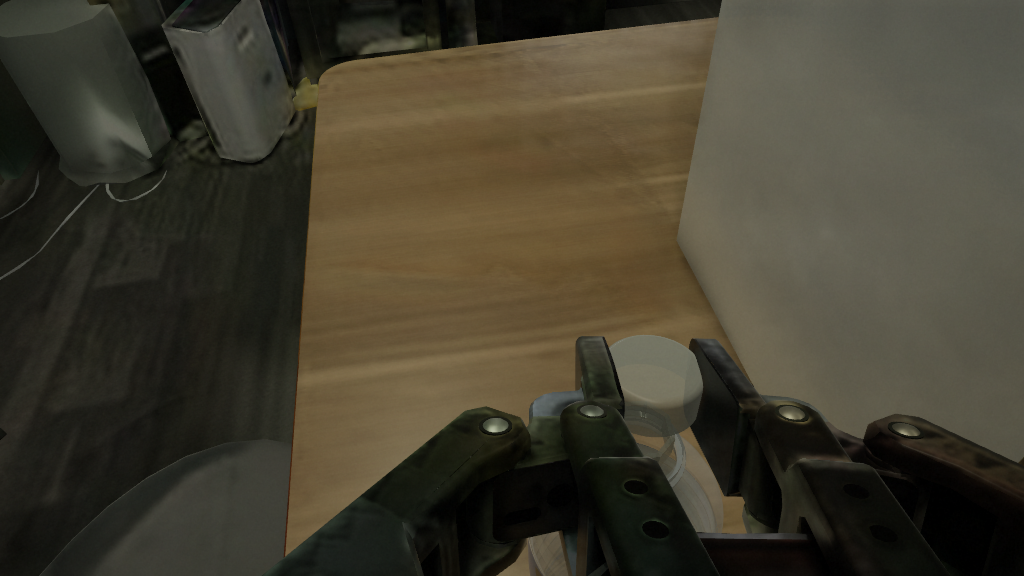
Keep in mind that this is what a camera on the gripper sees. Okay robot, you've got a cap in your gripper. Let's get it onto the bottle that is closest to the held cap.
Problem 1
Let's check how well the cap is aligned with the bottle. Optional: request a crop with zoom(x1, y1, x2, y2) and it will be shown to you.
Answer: zoom(540, 330, 760, 550)
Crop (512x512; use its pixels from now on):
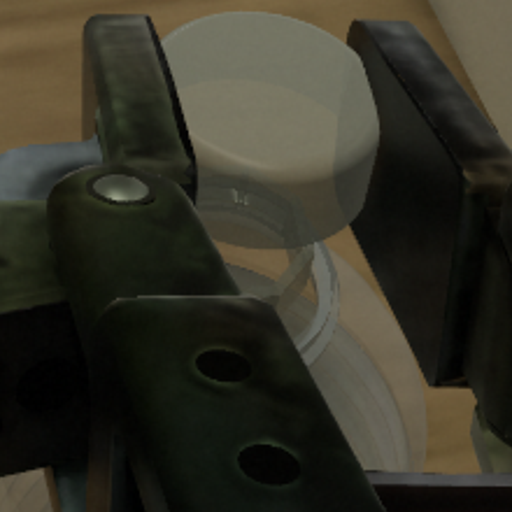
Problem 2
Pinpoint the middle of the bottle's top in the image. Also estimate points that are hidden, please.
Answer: (231, 229)
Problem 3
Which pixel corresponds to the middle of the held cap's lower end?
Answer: (250, 159)
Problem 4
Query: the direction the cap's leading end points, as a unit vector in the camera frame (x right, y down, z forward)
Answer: [0.00, 0.80, 0.59]
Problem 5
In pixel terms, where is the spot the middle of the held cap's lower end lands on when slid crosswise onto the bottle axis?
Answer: (254, 112)
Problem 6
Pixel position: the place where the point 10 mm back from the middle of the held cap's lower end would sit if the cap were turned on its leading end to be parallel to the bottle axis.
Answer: (261, 103)
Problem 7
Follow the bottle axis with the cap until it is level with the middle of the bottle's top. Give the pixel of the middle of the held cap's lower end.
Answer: (228, 275)
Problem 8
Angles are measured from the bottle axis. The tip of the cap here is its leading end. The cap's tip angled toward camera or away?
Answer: toward
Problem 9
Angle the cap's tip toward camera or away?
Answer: away
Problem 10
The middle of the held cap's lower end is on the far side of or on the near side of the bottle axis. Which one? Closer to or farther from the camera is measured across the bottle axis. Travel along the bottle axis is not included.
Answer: Near side
